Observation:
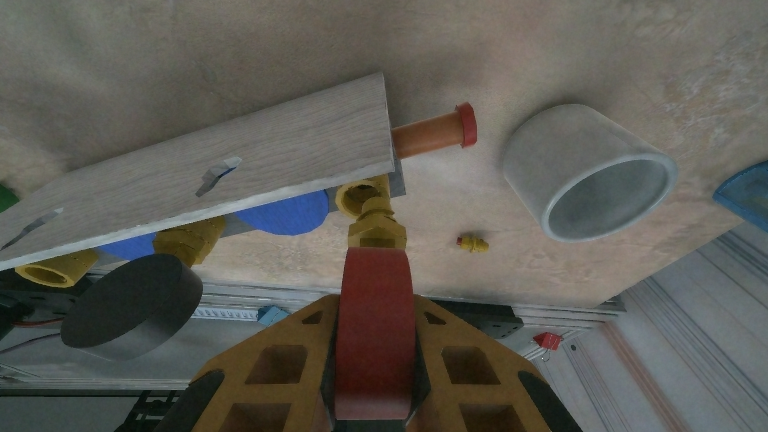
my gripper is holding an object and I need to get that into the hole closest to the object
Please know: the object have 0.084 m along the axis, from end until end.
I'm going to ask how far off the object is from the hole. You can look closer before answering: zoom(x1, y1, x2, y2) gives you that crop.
zoom(270, 110, 440, 280)
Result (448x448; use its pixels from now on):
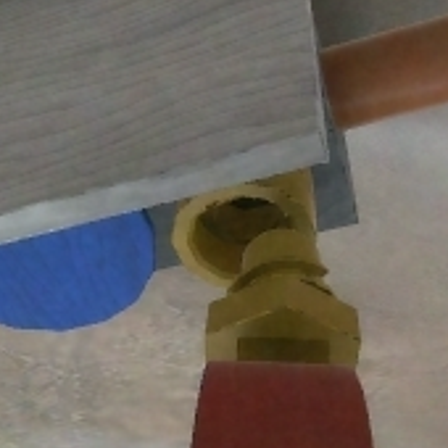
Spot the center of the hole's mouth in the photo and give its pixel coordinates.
(244, 241)
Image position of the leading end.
(281, 255)
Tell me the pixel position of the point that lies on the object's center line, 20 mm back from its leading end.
(281, 328)
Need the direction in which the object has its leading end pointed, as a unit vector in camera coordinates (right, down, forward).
[-0.02, -0.65, 0.76]
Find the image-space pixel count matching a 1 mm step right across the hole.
4.9
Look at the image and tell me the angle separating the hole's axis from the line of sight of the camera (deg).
40
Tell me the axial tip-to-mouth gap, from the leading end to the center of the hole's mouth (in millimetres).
7.9
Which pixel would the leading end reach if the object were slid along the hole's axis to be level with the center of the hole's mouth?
(281, 229)
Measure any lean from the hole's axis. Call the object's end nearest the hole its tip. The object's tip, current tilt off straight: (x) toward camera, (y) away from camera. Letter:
y
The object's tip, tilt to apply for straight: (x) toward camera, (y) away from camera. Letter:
x
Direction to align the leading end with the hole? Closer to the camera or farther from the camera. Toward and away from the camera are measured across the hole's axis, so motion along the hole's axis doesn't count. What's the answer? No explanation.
Farther
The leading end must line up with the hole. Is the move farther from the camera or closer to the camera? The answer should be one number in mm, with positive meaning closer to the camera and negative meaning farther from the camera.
-3.2
